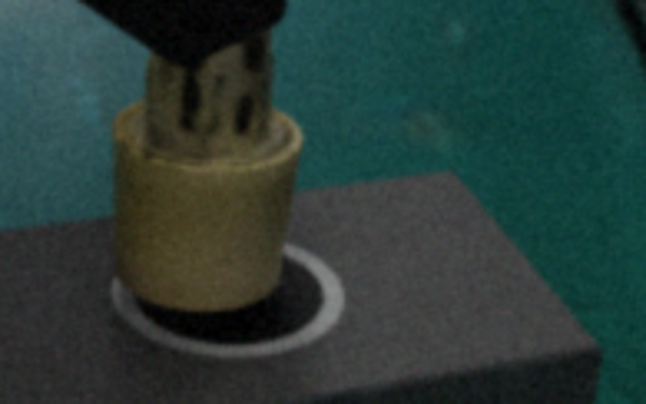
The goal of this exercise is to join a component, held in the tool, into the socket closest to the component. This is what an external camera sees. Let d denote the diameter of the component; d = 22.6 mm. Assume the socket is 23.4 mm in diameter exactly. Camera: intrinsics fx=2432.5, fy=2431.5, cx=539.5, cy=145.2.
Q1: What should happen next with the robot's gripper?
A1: Swing the component's top 5.1° nearer to the camera, pivoting on its lower end. Move the component 4 mm to the right. Then guide it straight in.
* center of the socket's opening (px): [228, 292]
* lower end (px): [197, 274]
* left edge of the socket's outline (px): [132, 286]
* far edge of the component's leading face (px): [200, 237]
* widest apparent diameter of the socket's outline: 190 px
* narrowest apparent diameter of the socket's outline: 102 px
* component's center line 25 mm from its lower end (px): [211, 86]
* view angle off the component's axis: 62.5°
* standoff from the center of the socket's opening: 2 mm
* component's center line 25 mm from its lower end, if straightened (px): [209, 95]
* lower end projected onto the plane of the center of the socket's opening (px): [196, 289]
